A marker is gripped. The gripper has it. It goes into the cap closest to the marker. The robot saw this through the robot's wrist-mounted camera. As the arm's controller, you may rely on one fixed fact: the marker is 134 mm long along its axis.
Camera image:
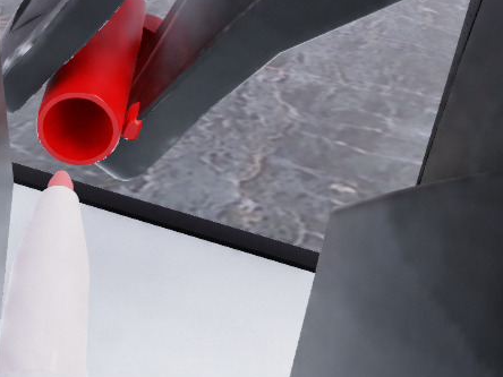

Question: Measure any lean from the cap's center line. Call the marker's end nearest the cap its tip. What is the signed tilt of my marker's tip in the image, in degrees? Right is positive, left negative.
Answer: -5°
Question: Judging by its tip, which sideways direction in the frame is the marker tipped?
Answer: Left
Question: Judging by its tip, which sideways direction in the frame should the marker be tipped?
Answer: Right
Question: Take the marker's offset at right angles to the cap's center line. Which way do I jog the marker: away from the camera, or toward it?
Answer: away
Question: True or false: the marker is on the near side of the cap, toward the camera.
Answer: True
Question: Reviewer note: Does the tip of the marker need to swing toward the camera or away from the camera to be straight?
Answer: The tip needs to swing 10° away from the camera.
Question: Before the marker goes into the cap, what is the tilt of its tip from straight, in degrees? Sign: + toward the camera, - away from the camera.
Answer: +10°
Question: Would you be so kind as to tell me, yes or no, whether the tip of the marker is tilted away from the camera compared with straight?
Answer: No
